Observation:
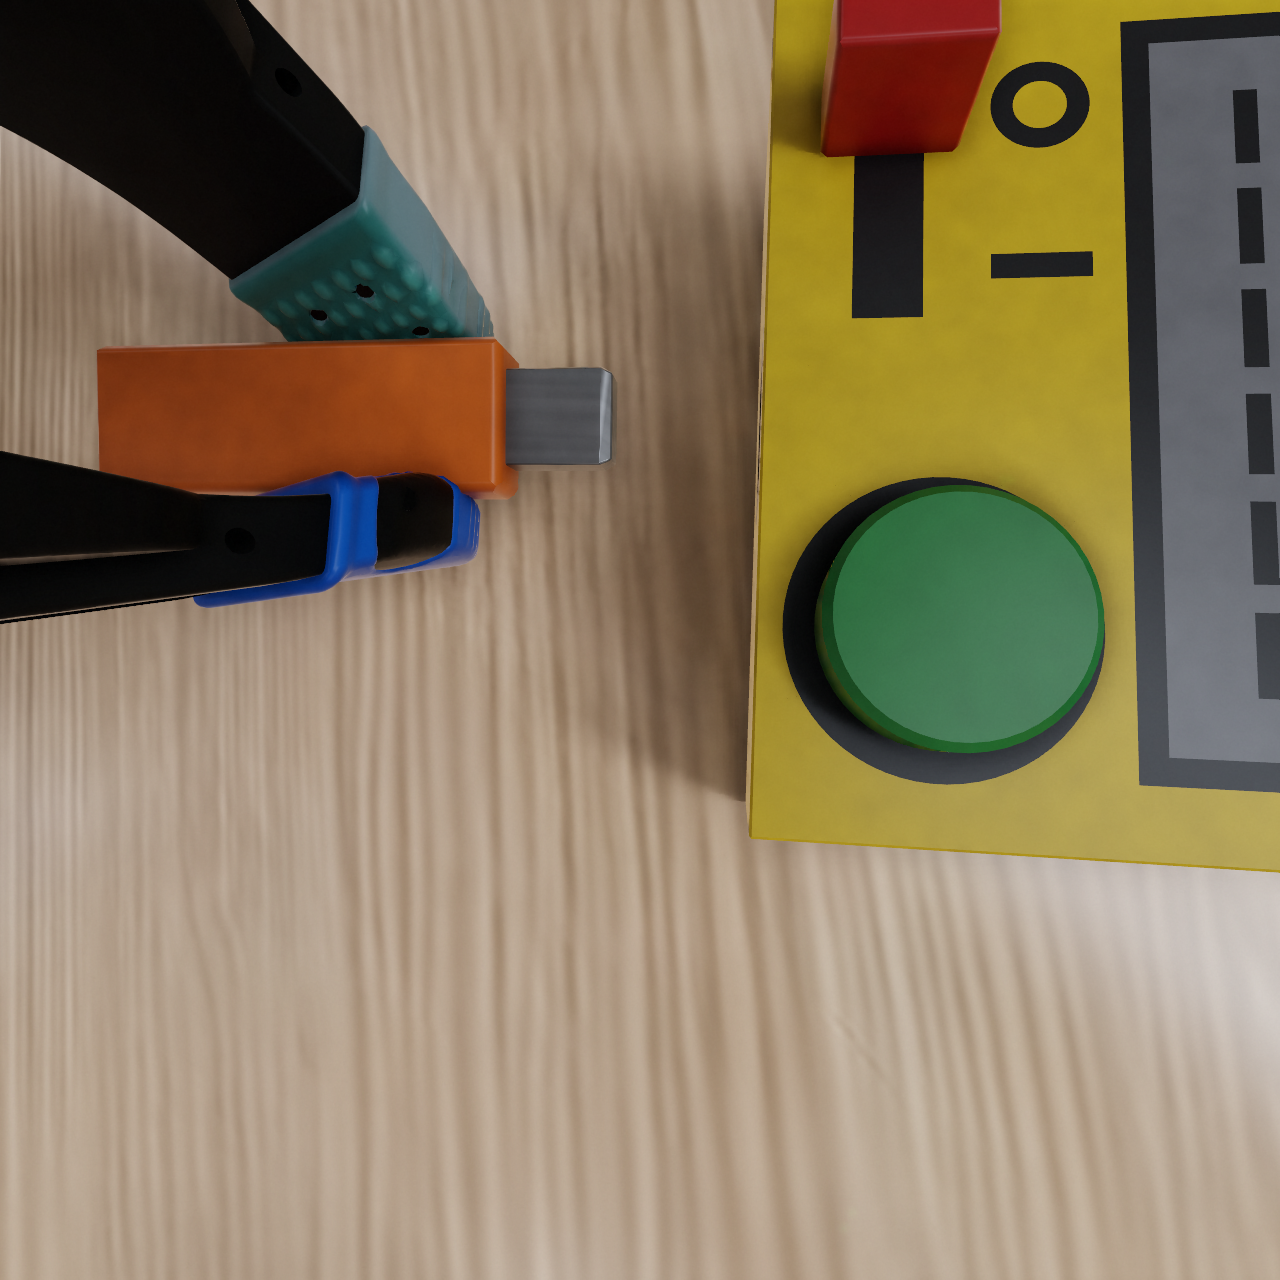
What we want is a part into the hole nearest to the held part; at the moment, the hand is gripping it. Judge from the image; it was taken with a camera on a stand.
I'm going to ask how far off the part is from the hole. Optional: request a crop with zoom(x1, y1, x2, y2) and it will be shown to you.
zoom(210, 30, 830, 650)
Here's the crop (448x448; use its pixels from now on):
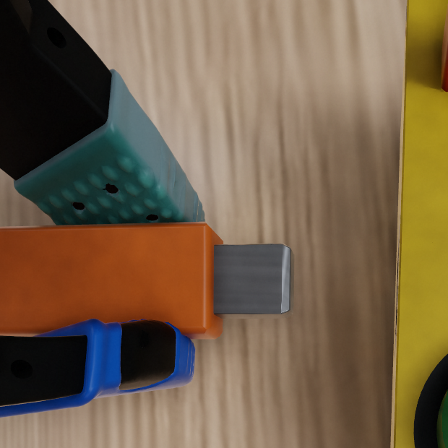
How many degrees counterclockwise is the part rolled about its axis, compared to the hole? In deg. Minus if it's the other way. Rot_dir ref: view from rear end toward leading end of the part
-10
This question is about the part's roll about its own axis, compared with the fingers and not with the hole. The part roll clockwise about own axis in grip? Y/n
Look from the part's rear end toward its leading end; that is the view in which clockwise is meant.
yes
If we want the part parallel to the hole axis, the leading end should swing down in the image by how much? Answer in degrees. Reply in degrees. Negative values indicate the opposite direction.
0
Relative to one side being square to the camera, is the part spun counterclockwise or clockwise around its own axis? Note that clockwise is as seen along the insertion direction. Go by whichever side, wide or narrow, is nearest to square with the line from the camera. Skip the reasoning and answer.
counterclockwise
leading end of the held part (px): (292, 281)
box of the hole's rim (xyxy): [395, 242, 399, 333]
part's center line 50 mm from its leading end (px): (36, 284)
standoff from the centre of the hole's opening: 19.0 mm
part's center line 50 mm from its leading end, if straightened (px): (37, 282)
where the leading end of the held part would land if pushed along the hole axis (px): (397, 281)
